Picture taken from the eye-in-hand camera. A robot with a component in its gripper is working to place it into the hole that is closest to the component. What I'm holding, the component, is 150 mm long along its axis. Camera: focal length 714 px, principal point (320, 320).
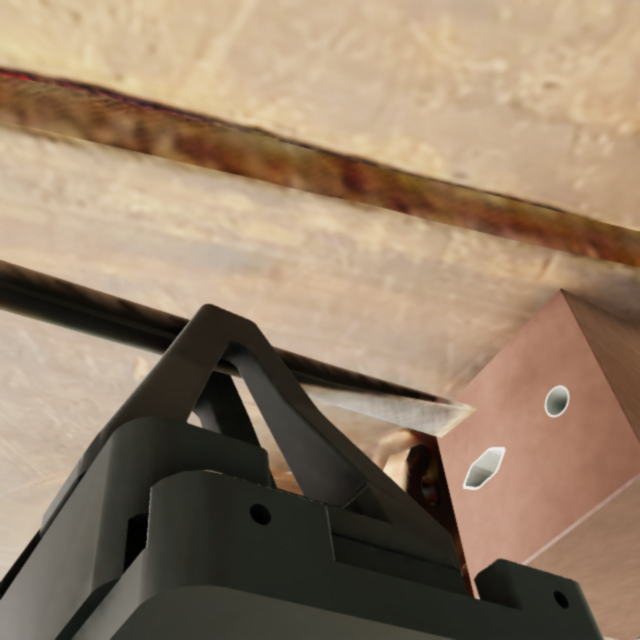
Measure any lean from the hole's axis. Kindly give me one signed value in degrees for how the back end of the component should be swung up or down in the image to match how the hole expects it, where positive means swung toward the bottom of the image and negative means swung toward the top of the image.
-3°
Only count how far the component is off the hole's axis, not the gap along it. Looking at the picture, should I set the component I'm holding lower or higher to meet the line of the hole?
lower
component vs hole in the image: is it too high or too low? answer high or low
high
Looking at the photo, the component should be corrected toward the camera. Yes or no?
No
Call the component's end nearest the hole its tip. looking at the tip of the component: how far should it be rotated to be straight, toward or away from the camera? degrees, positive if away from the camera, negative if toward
-7°
